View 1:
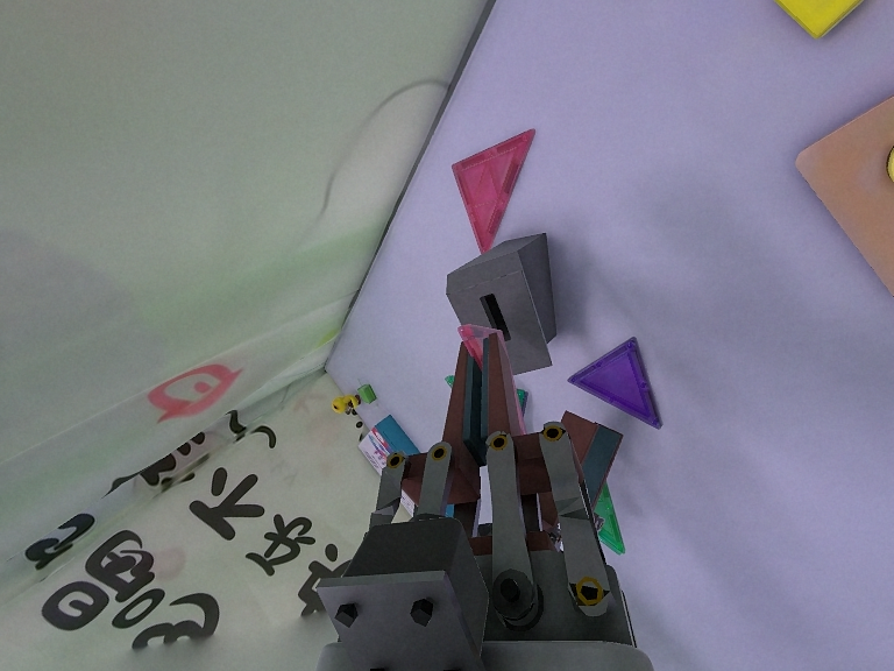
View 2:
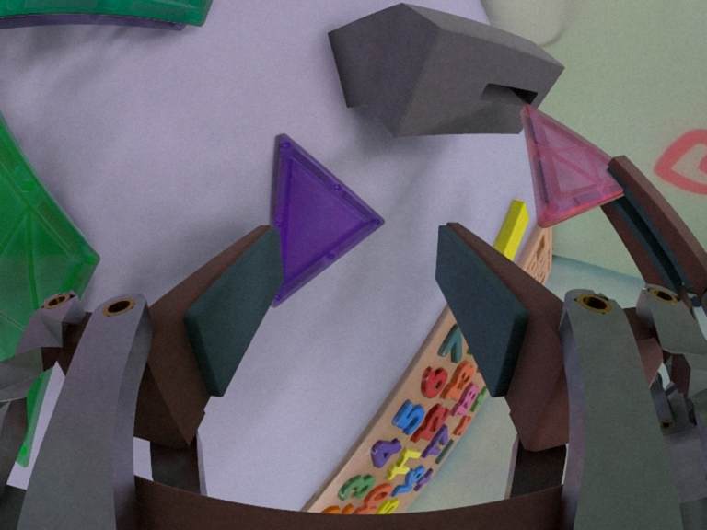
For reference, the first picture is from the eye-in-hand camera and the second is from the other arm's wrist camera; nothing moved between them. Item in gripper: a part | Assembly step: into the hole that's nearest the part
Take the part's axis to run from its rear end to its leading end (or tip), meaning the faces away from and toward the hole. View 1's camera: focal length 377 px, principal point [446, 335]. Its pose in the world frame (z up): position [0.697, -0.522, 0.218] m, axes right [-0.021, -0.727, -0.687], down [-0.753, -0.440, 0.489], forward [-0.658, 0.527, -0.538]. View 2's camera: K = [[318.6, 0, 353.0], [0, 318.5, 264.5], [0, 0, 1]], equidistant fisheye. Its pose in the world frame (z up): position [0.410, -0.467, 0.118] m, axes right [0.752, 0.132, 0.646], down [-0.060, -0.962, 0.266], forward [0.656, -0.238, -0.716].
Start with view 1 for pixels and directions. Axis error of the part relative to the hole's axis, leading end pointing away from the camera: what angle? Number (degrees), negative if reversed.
-1

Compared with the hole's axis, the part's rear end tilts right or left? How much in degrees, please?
left, 3 deg

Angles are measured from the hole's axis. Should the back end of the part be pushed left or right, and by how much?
Right, 3°

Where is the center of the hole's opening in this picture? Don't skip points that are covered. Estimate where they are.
[496, 319]

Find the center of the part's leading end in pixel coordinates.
[497, 332]

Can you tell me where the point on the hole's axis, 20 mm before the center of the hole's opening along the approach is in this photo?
[498, 339]

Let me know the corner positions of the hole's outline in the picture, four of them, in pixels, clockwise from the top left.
[479, 297], [493, 292], [511, 339], [498, 343]

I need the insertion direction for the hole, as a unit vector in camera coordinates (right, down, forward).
[0.03, -0.65, 0.76]

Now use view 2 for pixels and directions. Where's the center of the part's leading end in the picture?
[523, 108]

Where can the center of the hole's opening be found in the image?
[511, 95]

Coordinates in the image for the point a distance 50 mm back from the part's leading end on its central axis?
[605, 193]

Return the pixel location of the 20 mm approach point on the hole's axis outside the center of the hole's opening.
[540, 125]

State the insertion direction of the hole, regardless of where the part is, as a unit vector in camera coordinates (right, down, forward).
[-0.41, -0.84, 0.37]

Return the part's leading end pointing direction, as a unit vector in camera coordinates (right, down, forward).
[-0.42, -0.81, 0.42]

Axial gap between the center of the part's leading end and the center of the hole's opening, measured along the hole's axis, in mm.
10 mm

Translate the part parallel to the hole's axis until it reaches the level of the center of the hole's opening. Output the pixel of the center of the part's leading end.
[508, 94]

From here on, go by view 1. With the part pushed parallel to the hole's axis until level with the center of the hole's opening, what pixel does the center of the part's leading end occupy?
[496, 322]

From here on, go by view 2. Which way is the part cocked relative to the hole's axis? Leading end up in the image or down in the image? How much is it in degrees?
down, 3 deg

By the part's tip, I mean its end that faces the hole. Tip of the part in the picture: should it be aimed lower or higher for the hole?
higher
